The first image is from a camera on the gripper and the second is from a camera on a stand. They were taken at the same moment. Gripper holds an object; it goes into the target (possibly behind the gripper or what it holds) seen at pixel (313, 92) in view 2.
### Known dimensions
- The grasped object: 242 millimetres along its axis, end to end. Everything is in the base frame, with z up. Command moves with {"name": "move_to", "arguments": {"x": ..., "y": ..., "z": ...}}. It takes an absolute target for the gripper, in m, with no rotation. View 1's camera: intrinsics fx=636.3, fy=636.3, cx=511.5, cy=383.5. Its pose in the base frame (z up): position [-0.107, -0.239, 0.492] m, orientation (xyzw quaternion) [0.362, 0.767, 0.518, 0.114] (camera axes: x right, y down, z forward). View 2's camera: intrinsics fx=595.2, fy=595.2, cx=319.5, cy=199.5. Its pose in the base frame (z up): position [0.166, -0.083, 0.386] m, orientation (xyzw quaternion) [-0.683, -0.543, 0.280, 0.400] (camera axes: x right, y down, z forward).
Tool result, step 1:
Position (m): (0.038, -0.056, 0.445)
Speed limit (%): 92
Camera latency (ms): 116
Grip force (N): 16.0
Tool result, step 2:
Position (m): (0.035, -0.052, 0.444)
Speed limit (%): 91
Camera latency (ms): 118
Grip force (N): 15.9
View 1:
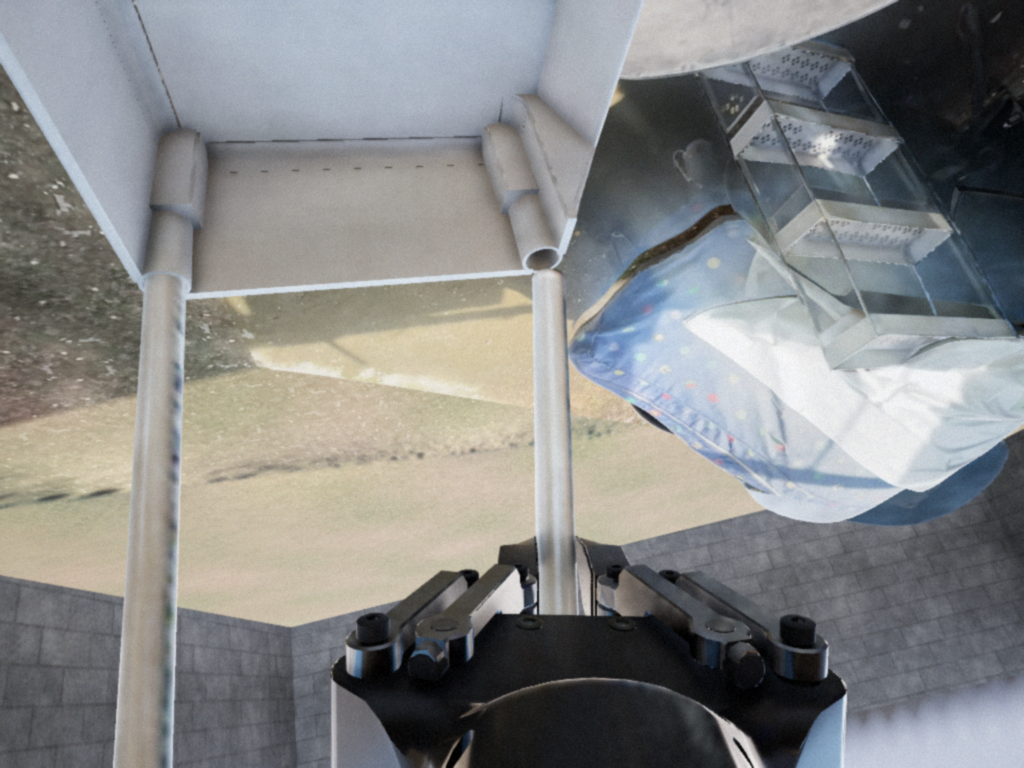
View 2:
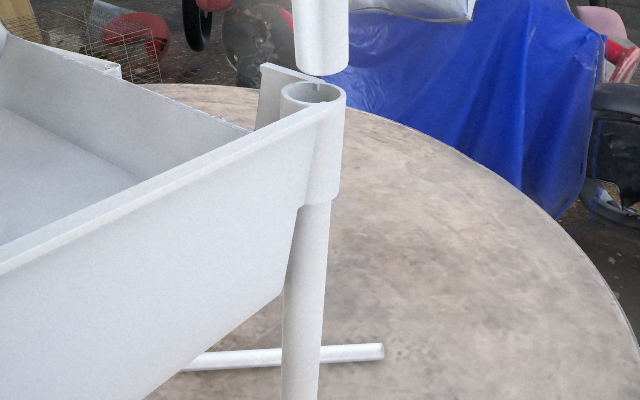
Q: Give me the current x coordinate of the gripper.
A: 0.035

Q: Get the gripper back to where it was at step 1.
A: {"name": "move_to", "arguments": {"x": 0.038, "y": -0.056, "z": 0.445}}

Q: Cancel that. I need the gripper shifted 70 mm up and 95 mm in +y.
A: {"name": "move_to", "arguments": {"x": 0.035, "y": 0.043, "z": 0.514}}

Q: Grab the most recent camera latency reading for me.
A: 118 ms

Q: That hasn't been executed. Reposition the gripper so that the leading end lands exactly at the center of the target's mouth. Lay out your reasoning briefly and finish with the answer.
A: Now at (0.035, -0.052, 0.444)
Move by (0.000, -0.002, -0.009)
x: 0.035 + 0.000 = 0.035
y: -0.052 - 0.002 = -0.054
z: 0.444 - 0.009 = 0.435
Answer: {"name": "move_to", "arguments": {"x": 0.035, "y": -0.054, "z": 0.435}}
